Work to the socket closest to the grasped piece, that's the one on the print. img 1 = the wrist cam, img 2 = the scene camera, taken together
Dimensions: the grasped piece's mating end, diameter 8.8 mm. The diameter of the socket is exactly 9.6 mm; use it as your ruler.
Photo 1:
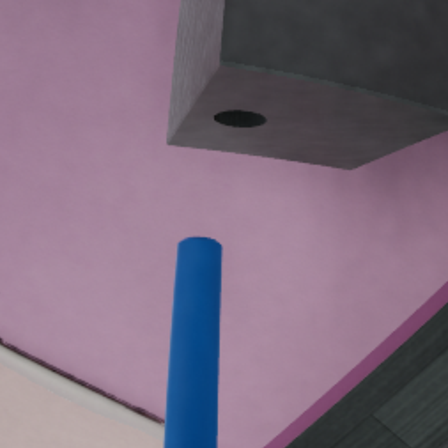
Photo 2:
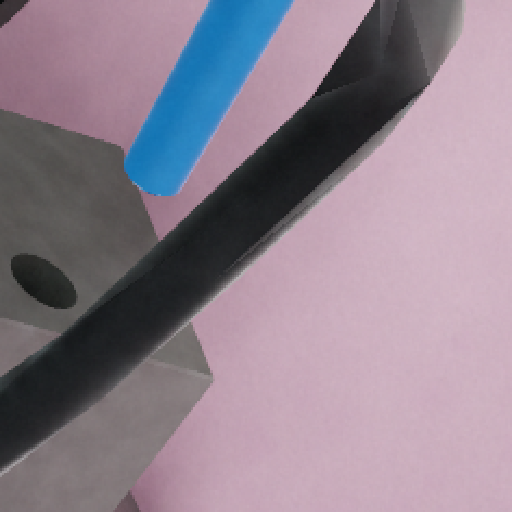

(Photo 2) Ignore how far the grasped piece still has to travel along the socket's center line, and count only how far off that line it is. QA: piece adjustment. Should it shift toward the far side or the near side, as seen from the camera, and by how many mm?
Far side, 5.3 mm

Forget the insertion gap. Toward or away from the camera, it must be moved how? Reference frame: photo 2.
Away from the camera

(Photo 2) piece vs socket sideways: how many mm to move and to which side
3.0 mm, left

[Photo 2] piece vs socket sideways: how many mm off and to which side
3.0 mm, right

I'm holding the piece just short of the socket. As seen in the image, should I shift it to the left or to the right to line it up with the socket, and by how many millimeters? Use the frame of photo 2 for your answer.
To the left, 3.0 mm

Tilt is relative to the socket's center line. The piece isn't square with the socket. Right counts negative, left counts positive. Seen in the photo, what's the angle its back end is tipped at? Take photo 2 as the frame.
6°

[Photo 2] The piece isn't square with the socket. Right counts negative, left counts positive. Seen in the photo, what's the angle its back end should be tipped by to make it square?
-6°

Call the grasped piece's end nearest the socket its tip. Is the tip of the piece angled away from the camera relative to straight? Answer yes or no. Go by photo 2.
yes

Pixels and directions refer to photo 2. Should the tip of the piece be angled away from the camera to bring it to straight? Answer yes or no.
no

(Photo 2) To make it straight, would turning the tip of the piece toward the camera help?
Yes
